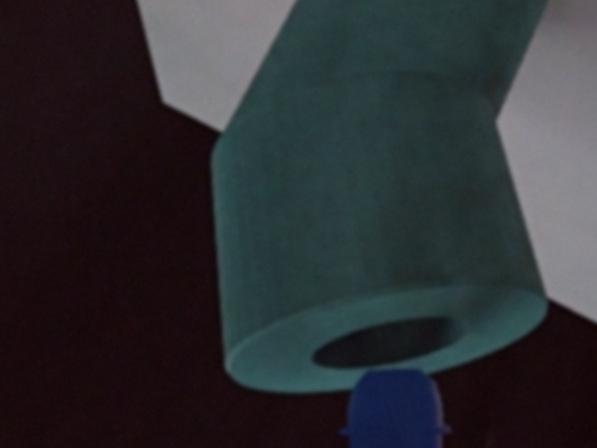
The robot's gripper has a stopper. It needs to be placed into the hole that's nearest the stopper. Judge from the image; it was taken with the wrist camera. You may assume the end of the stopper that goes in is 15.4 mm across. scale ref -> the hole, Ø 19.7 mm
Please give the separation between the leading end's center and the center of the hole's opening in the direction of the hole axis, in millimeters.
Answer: 3
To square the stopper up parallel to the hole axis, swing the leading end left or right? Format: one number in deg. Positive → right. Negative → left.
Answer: -10
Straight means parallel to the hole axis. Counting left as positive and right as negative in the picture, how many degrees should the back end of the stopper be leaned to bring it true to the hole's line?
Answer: -10°
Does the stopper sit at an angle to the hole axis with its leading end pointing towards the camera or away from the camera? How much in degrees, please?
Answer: 10 deg towards
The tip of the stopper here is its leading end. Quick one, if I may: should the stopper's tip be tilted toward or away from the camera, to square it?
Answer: Away
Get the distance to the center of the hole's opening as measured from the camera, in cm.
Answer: 10.9 cm
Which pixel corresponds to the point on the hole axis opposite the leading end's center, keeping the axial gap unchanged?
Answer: [396, 369]
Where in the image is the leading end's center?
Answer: [394, 370]
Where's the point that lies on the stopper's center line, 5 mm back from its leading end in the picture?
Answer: [395, 415]
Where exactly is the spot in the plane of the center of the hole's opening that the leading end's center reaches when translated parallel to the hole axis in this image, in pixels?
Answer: [389, 344]
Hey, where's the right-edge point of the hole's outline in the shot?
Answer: [470, 328]
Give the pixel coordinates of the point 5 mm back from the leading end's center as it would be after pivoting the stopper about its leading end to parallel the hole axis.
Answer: [402, 414]
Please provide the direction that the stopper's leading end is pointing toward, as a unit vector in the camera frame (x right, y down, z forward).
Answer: [-0.02, -0.91, 0.42]
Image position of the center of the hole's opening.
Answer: [391, 344]
